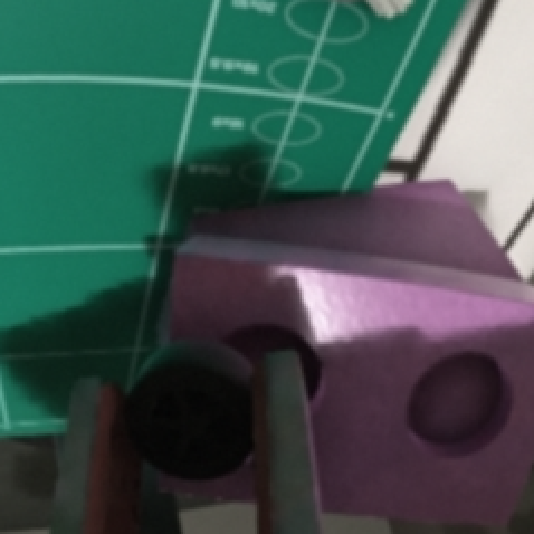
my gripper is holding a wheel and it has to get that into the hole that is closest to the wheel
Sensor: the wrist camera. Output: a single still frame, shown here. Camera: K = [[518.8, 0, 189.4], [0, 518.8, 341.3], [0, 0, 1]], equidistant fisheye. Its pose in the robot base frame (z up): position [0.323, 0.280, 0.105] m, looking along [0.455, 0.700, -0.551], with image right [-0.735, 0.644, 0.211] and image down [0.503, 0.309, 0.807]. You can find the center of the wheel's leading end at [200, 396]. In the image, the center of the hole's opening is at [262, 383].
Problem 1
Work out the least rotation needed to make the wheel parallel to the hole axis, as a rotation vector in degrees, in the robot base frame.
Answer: [2, -2, -2]
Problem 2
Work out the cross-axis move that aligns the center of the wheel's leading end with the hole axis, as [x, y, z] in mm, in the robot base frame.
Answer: [-7.1, 7.6, 5.3]
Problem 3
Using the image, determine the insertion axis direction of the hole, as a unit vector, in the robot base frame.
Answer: [0.15, 0.66, -0.74]
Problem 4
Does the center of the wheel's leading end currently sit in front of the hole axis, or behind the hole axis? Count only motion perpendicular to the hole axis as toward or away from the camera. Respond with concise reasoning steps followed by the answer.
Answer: Leading end at [200, 396], hole at [262, 383]
Gap along the axis ≈ 14.6 mm
Pushed straight in, it lands at [210, 368]
Its miss has a component of 3.9 px toward the viewer
Scale that way ≈ 4.32 px/mm
Offset = 3.9 / 4.32 = 0.9 mm
Answer: in front
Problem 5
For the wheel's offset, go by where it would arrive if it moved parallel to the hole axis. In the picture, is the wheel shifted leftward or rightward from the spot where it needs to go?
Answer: It's shifted leftward.
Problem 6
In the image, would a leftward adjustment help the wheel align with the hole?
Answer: No
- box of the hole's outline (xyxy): [201, 323, 324, 437]
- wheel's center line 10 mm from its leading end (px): [191, 423]
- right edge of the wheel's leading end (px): [264, 409]
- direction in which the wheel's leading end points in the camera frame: [0.18, -0.37, 0.91]
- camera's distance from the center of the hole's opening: 11.1 cm
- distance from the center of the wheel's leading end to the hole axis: 11.7 mm
